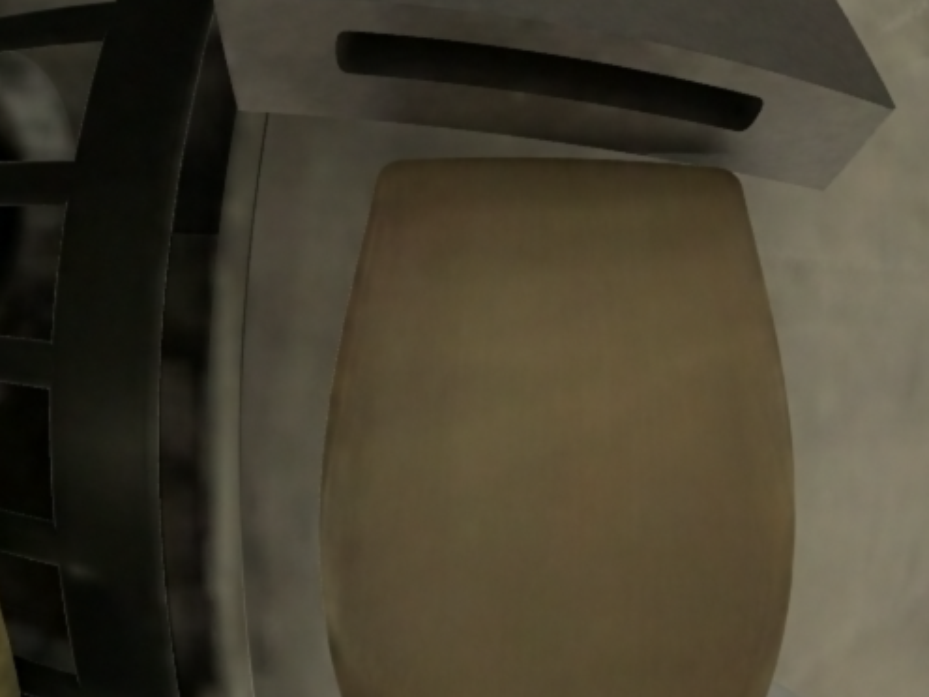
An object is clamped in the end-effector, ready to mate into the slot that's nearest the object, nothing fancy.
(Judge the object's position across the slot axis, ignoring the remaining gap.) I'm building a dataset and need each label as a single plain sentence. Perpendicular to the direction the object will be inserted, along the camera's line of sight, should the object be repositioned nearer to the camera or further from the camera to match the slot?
It should be repositioned nearer to the camera.
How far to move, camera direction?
15.9 mm toward the camera.
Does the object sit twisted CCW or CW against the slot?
It sits twisted 10.7° CCW.
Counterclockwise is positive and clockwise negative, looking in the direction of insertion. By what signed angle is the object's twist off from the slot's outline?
+10.7°
